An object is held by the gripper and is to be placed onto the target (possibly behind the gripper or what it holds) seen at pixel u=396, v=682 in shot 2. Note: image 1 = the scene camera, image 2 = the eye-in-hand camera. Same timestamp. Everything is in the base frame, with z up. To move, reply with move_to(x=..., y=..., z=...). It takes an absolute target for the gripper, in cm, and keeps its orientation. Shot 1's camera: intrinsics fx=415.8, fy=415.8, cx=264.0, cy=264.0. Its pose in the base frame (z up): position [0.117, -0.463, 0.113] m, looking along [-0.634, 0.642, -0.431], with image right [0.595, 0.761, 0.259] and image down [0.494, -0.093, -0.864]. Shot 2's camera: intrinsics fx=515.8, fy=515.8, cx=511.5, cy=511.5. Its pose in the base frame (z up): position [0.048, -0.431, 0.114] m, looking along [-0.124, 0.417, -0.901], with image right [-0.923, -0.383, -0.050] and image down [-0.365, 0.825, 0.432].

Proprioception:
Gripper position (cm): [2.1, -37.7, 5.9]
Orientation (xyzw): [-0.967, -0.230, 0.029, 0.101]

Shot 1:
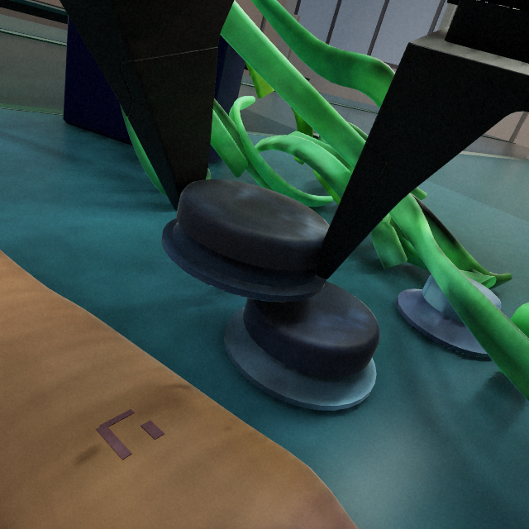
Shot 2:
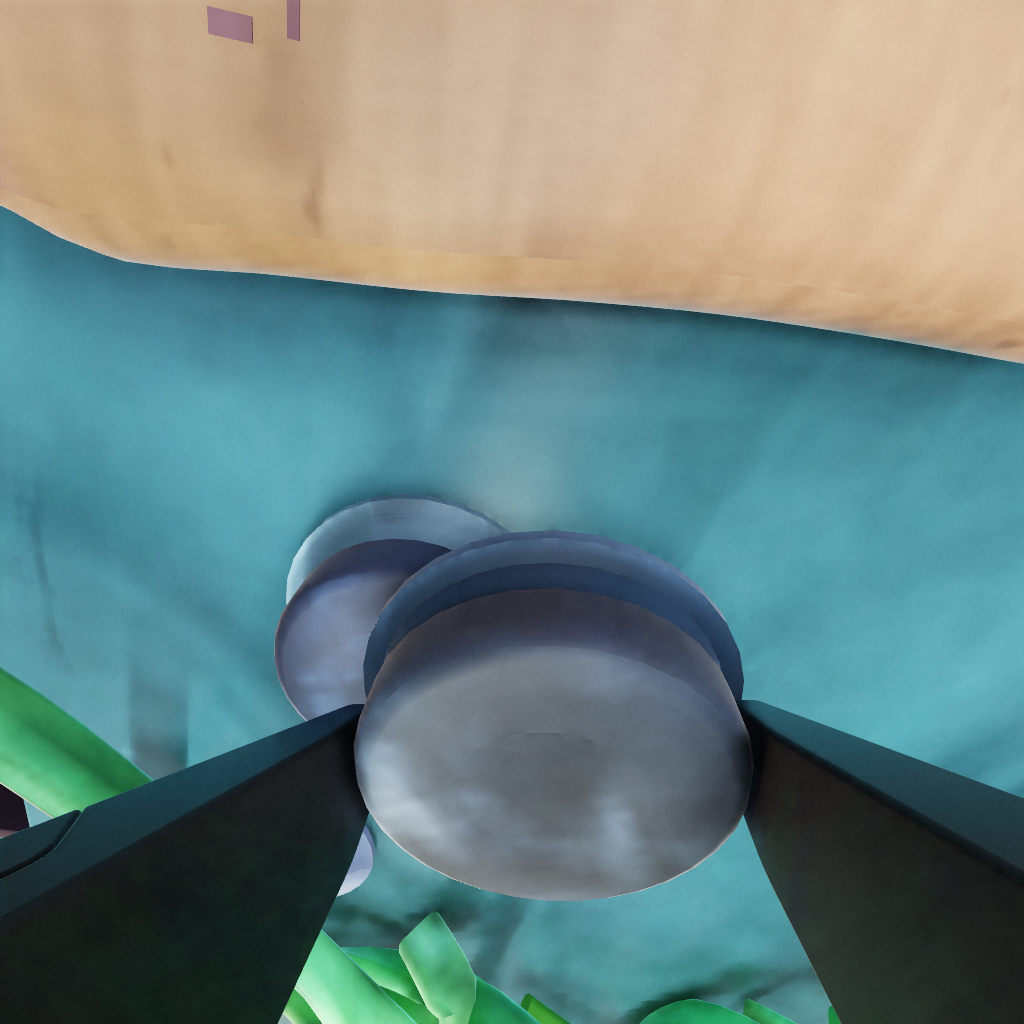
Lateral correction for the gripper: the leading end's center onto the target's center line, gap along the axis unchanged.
move_to(x=4.2, y=-35.8, z=5.9)

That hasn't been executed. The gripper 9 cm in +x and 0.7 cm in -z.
move_to(x=11.1, y=-37.7, z=5.2)
